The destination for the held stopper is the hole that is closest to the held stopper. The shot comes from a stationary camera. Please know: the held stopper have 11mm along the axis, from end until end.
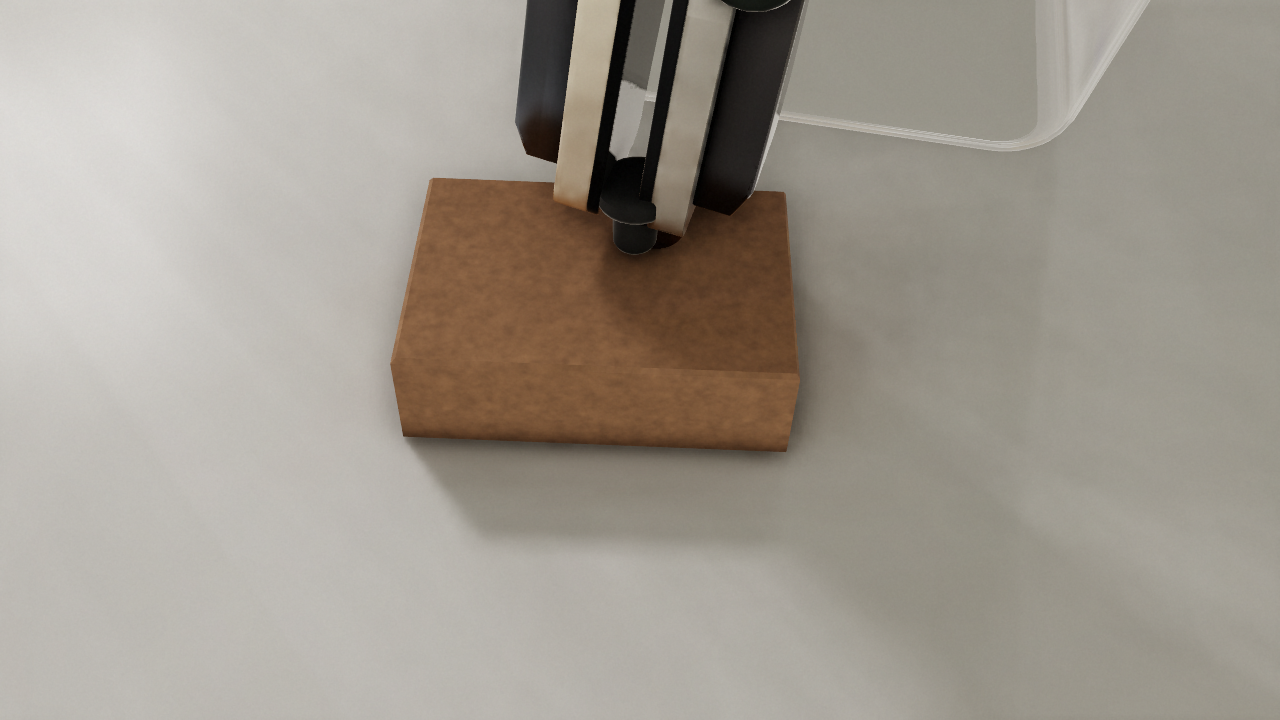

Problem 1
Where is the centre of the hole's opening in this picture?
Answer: [653, 226]
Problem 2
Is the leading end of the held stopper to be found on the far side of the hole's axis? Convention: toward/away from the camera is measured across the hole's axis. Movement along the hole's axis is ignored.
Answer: no
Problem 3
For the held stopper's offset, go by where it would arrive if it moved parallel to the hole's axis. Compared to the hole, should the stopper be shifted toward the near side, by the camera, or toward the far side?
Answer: Toward the far side, 4 mm.
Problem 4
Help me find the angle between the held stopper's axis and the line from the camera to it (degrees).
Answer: 46
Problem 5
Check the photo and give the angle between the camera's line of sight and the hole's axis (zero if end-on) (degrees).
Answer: 48
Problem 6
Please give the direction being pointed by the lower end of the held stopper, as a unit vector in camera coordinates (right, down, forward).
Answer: [-0.02, 0.65, 0.76]
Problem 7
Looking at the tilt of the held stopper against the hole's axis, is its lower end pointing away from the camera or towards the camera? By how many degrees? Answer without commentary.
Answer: 1° away
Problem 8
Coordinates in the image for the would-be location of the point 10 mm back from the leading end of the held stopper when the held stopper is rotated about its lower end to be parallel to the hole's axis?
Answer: [636, 185]
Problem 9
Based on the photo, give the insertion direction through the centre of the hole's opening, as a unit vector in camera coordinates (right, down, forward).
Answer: [-0.03, 0.67, 0.75]
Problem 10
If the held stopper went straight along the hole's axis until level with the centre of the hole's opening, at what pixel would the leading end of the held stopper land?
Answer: [634, 245]
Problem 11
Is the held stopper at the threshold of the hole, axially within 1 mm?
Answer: yes
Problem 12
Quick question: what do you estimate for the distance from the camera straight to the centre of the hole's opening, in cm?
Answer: 17.4 cm
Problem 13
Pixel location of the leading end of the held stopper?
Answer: [634, 242]
